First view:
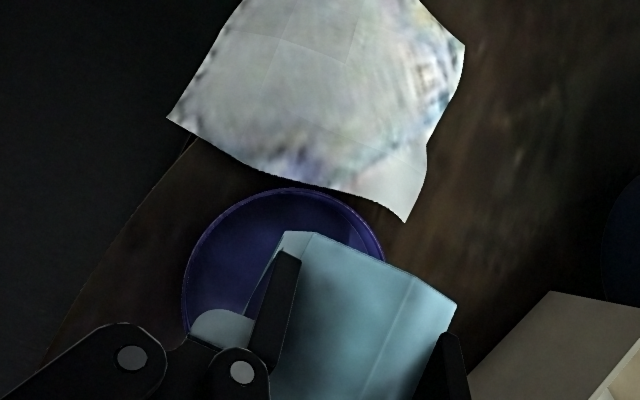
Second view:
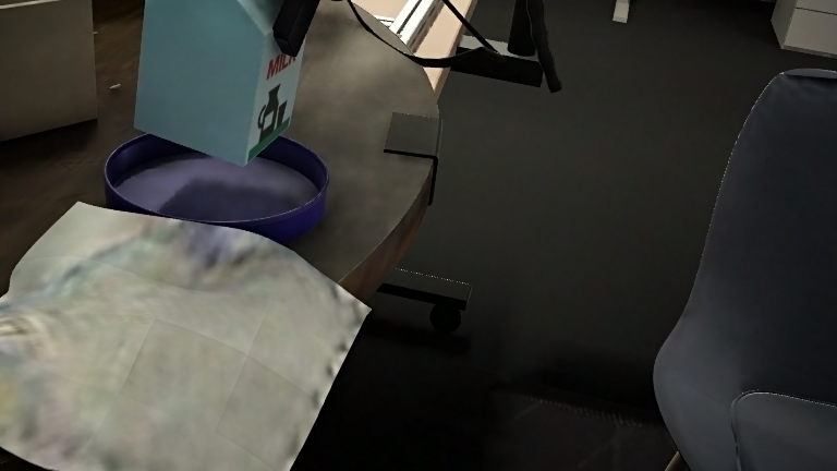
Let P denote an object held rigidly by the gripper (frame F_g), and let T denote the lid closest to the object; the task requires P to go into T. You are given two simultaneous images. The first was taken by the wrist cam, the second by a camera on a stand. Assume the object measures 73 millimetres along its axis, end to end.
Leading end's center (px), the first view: (309, 312)
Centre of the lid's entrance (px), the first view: (294, 295)
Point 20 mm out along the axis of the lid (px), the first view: (308, 303)
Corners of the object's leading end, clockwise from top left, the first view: (284, 228), (388, 281), (335, 397), (224, 347)
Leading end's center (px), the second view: (215, 127)
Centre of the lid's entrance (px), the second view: (218, 169)
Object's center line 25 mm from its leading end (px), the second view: (224, 72)
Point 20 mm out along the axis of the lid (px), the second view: (219, 125)
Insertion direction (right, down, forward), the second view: [-0.12, 0.87, 0.49]
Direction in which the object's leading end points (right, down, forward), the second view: [-0.26, 0.84, 0.48]
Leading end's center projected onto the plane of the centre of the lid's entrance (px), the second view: (214, 164)
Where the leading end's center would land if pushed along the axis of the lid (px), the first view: (297, 304)
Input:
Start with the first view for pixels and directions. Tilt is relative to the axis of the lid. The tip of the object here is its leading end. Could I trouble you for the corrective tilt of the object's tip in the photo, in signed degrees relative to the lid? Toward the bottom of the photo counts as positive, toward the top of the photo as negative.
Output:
-2°
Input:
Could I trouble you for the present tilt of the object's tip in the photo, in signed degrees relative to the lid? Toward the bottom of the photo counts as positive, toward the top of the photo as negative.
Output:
+2°
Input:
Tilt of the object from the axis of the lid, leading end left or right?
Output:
Right
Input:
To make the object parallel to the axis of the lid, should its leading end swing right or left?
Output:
Left
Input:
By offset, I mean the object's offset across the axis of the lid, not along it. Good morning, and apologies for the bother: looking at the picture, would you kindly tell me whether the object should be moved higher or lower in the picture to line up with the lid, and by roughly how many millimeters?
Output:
Higher, by 4.2 mm
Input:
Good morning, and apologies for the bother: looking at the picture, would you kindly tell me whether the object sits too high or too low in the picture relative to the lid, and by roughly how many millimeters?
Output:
Too low, by 4.2 mm
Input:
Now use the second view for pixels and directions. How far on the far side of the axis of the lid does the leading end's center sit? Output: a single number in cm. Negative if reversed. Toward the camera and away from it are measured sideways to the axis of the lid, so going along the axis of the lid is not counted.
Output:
0.41
